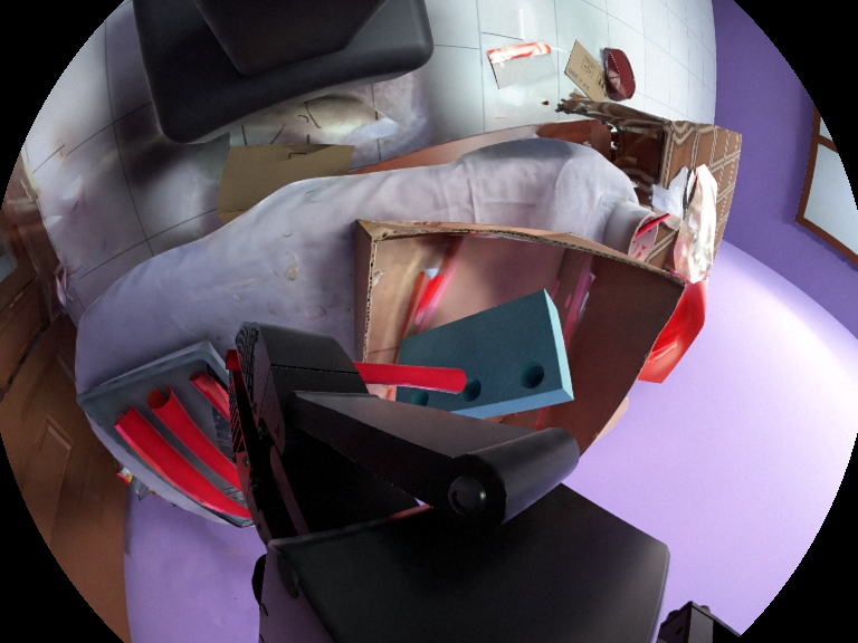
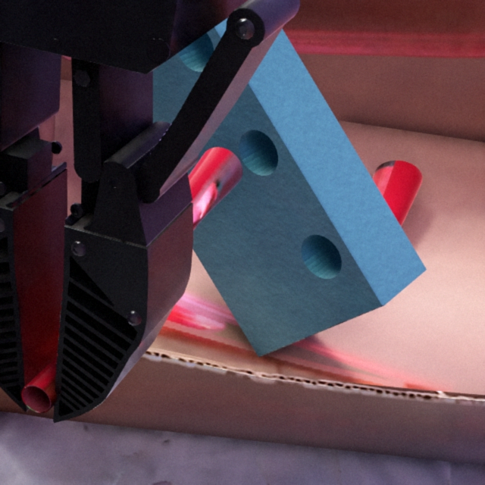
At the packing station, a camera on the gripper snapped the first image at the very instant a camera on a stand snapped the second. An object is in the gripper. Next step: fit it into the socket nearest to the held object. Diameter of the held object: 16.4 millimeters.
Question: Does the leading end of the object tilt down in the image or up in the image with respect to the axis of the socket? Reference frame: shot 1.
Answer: Up
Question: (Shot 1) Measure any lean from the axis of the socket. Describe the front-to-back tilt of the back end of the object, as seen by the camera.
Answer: Leaning away from the camera
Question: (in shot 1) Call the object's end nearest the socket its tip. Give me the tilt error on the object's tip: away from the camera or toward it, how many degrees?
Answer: Toward the camera, 4°
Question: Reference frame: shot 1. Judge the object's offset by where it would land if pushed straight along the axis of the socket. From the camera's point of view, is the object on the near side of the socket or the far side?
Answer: The near side.
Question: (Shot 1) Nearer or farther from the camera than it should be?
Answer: nearer
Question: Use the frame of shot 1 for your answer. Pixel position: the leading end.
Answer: [457, 381]
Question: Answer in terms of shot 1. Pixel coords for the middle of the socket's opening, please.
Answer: [469, 389]
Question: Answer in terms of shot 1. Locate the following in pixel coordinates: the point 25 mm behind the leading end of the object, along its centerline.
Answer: [427, 379]
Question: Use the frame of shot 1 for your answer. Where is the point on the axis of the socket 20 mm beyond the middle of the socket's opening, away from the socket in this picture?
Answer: [454, 381]
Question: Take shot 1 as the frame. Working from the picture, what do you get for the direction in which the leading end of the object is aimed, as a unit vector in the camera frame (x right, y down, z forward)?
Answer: [0.76, 0.17, 0.62]
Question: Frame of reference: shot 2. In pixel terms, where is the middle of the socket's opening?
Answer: [258, 152]
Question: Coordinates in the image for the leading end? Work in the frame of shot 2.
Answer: [222, 167]
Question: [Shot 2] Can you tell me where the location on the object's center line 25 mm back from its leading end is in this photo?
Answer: [196, 201]
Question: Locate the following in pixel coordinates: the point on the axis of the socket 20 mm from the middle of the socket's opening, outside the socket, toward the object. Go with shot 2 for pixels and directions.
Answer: [225, 172]
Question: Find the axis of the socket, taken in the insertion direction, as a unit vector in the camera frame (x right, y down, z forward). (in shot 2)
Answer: [0.61, -0.41, 0.68]
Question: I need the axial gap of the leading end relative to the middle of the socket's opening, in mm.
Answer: 20.4 mm
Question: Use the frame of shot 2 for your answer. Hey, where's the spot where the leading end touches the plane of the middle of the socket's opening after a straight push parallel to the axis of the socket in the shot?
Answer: [256, 147]
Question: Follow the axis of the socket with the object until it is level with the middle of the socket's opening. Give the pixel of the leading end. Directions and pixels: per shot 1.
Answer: [472, 389]
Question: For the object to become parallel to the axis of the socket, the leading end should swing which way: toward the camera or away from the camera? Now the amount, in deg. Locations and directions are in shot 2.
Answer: Toward, 13 degrees
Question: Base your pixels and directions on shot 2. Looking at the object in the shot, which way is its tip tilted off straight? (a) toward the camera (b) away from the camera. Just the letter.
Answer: b
